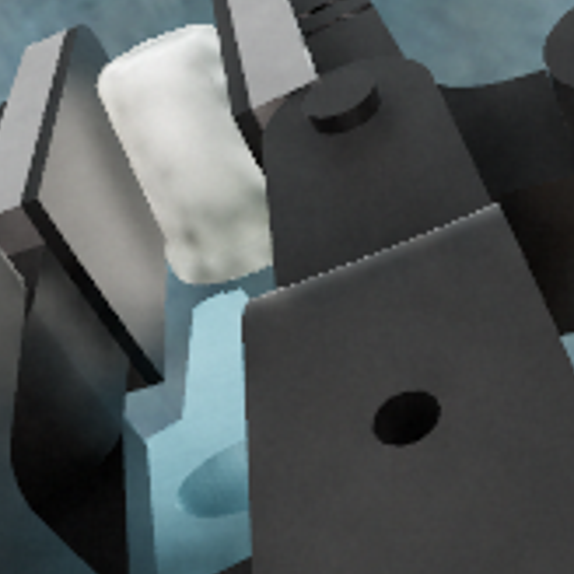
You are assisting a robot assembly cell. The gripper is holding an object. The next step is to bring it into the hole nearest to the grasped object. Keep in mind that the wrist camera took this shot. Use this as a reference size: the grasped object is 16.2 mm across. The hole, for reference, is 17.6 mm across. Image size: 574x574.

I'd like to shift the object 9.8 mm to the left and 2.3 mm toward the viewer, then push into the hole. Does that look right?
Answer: No. Swing the object's back end 10 degrees away from the viewer, pivoting on its leading end. Then make that move, and guide it straight in.
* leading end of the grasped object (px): (246, 242)
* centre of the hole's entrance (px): (251, 469)
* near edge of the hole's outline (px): (264, 504)
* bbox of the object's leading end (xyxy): [175, 201, 317, 286]
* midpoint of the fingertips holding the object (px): (185, 94)
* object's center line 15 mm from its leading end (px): (186, 119)
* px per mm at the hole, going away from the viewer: 3.8
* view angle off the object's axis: 67 degrees
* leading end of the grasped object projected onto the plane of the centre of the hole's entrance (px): (331, 424)
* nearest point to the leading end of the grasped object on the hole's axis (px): (161, 284)
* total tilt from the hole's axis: 11 degrees
